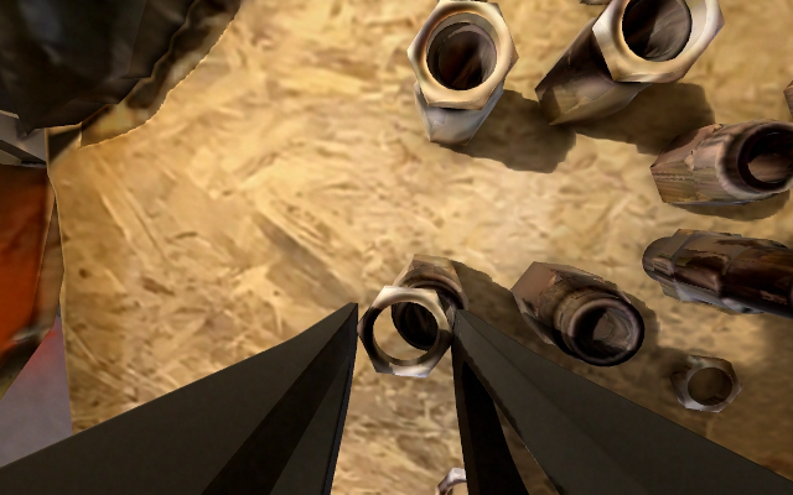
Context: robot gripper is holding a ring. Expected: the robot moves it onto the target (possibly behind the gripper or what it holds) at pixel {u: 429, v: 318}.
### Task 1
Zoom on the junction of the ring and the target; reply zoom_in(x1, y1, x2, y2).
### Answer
zoom_in(310, 240, 530, 460)
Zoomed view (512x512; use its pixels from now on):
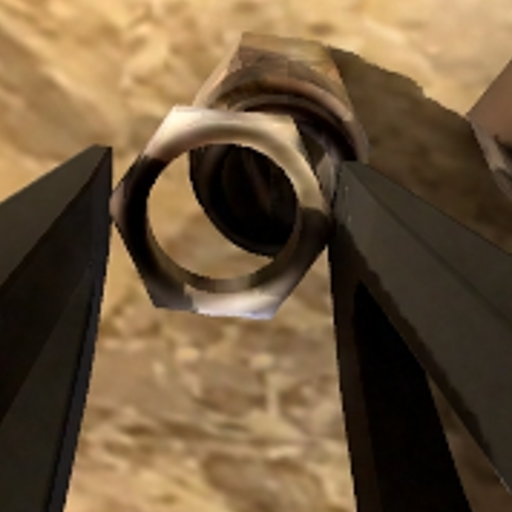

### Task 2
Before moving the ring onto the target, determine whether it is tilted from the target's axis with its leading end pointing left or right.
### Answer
left

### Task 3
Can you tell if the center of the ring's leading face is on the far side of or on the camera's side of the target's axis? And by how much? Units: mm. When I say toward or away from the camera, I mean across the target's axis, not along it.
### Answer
far side, 3.0 mm

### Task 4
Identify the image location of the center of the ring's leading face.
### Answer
(222, 207)

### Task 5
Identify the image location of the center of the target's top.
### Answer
(278, 181)

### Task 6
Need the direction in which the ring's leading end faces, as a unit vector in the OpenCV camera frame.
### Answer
[0.00, -0.10, 0.99]

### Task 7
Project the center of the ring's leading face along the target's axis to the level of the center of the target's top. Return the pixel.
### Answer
(223, 199)

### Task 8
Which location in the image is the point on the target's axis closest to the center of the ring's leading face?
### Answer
(278, 189)
